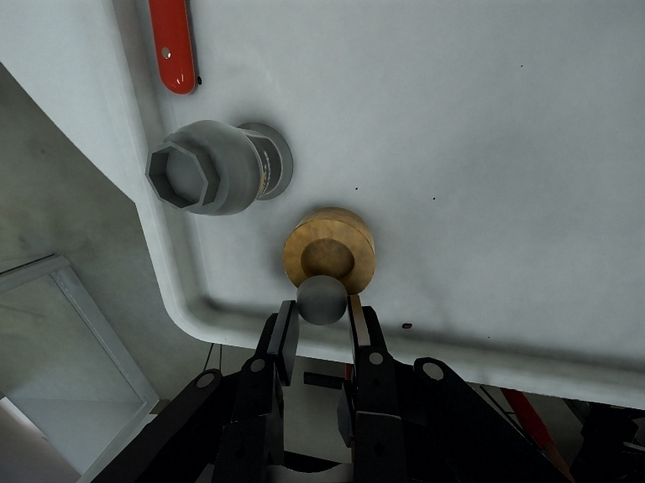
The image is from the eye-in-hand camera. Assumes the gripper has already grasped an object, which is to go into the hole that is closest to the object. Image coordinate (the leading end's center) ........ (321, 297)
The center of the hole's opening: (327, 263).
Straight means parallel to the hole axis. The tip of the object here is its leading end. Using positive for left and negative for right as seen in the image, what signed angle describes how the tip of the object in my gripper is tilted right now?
8°
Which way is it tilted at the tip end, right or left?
left
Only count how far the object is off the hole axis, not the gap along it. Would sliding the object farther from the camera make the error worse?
Yes
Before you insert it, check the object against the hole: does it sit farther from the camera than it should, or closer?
Farther
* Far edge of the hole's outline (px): (321, 285)
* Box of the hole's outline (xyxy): [300, 238, 354, 286]
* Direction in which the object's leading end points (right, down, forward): [0.03, -0.39, 0.92]
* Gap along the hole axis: 4.5 mm
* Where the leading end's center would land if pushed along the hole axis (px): (323, 292)
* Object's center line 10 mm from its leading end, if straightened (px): (318, 308)
